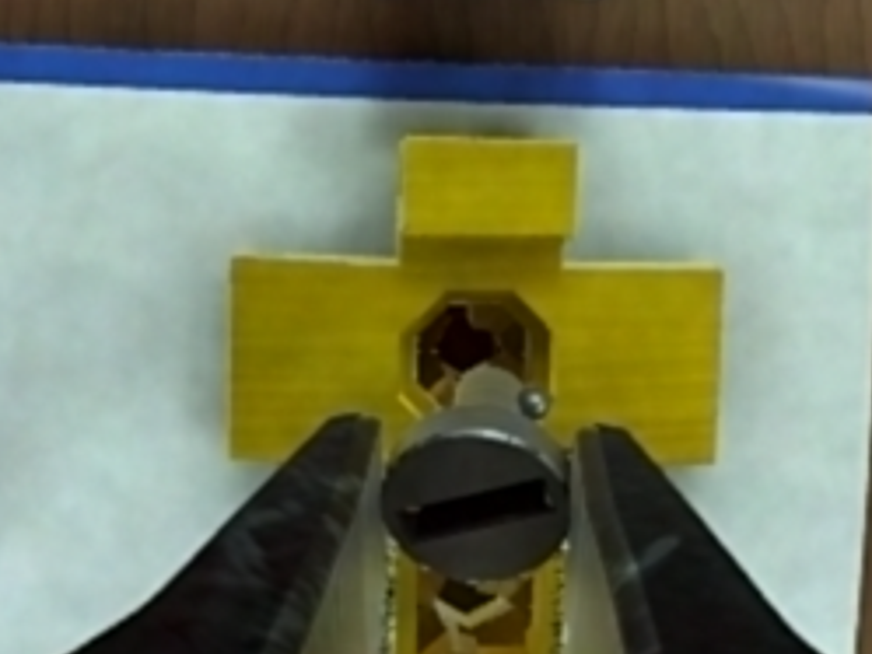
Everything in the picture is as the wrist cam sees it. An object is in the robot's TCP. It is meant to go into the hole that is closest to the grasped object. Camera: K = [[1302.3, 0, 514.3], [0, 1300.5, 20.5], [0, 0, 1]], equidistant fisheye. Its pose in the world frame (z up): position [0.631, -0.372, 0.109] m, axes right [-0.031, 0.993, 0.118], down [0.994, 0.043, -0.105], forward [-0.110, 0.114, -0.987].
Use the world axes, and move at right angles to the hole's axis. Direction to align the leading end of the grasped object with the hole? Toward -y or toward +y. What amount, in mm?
0 mm
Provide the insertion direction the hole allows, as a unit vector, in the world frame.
[0.00, 0.00, -1.00]
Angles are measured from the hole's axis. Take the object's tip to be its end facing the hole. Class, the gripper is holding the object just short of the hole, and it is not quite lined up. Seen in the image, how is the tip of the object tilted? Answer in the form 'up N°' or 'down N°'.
up 21°
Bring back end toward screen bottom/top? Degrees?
Toward screen top, 21°
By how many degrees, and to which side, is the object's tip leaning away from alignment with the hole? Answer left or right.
9 degrees, right
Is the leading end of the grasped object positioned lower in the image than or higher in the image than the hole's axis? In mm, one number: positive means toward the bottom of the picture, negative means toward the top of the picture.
0
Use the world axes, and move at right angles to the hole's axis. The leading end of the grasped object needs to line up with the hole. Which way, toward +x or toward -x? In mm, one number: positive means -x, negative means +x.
0
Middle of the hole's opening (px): (478, 367)
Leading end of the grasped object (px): (492, 388)
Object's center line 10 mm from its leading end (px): (483, 451)
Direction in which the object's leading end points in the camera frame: [0.05, -0.25, 0.97]
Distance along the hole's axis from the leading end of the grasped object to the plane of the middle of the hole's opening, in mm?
Unclear from nearly end-on: roughly 4 to 18 mm. A look from the side would help.
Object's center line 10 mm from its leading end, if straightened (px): (504, 410)
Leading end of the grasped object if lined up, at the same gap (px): (491, 389)
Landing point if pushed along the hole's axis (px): (479, 366)
